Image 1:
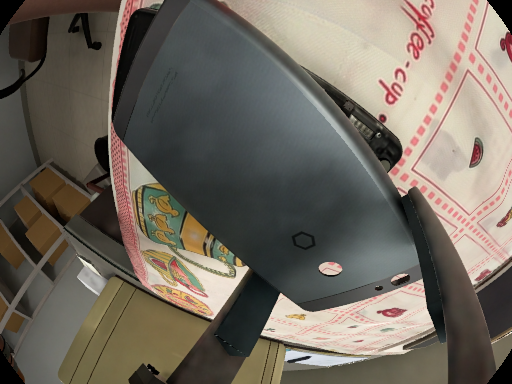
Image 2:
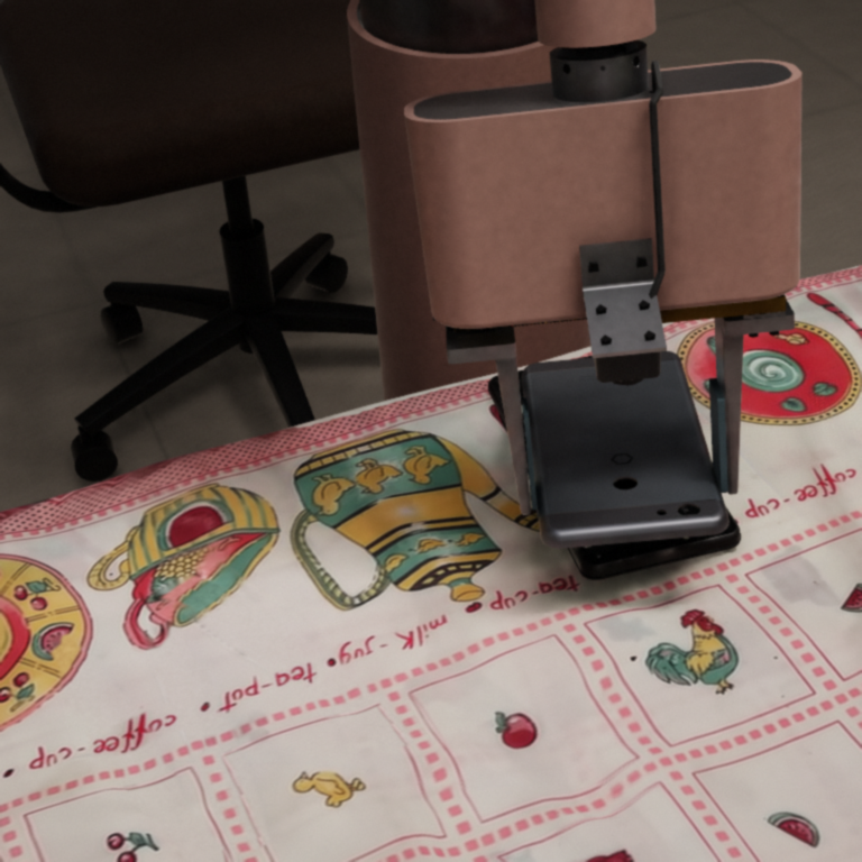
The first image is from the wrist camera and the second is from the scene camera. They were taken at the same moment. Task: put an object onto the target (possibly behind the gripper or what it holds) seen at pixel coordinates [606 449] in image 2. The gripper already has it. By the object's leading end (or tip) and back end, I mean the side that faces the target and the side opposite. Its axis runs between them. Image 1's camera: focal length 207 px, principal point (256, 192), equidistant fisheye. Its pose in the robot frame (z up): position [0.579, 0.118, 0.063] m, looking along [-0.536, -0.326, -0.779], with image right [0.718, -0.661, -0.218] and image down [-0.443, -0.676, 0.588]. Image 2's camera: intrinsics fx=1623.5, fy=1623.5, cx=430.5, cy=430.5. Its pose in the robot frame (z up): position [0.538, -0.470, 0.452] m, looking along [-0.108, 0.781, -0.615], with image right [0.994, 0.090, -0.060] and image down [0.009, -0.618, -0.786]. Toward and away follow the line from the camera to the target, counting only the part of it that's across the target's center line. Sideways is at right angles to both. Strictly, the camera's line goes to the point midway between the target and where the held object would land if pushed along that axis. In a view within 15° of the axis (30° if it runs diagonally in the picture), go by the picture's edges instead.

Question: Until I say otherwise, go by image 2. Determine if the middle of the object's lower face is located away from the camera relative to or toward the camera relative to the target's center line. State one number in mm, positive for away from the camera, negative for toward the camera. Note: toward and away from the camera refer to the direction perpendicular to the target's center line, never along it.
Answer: -25.7

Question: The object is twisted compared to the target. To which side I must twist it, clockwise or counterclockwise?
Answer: Counterclockwise

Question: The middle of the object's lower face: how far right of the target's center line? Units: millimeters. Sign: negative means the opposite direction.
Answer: 4.6

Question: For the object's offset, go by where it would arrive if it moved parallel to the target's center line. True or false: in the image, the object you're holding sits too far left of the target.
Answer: False

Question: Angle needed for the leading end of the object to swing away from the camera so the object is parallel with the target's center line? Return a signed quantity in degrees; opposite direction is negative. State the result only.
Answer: 7.6

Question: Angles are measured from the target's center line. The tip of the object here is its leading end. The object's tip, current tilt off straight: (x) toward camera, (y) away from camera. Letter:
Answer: x

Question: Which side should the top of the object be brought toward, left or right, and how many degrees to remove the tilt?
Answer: Right, 3.1°
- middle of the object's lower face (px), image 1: (267, 189)
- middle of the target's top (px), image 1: (231, 125)
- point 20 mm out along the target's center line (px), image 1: (213, 142)
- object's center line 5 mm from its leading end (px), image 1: (263, 196)
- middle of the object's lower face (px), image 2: (616, 446)
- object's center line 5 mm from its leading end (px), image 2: (615, 436)
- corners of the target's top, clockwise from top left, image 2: (484, 376), (623, 346), (745, 532), (585, 570)
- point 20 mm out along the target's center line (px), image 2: (606, 414)
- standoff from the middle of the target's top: 22.6 mm
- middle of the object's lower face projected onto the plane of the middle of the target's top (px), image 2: (615, 485)
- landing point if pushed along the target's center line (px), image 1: (276, 161)

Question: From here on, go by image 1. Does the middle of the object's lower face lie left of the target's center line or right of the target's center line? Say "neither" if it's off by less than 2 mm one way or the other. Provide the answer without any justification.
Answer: right
